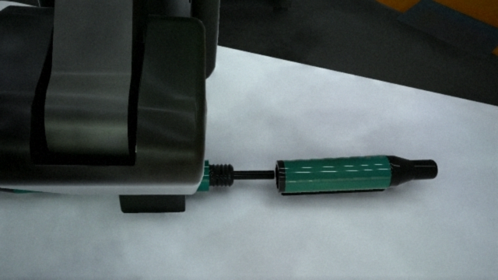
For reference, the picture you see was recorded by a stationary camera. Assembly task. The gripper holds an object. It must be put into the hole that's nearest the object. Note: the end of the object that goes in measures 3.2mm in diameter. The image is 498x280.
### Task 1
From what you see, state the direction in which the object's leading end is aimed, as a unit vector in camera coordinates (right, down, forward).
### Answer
[0.99, 0.00, 0.11]
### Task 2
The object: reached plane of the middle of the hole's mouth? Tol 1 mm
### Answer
yes
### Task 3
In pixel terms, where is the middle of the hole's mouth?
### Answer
(277, 176)
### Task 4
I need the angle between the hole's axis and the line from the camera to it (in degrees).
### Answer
83
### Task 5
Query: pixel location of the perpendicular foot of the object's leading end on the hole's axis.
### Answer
(275, 176)
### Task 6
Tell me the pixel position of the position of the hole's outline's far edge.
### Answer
(275, 176)
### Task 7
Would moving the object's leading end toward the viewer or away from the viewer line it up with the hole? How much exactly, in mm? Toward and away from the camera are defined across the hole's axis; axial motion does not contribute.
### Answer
Can't tell exactly from this view: probably between 13.0 mm toward and 0.0 mm. I'd look again from closer, or from another side.
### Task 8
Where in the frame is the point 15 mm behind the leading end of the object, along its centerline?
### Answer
(231, 175)
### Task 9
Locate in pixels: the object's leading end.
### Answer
(273, 174)
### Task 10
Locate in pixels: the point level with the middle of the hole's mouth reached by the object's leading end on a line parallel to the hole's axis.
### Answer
(275, 174)
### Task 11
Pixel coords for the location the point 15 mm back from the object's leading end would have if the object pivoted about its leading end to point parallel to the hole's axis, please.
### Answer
(231, 177)
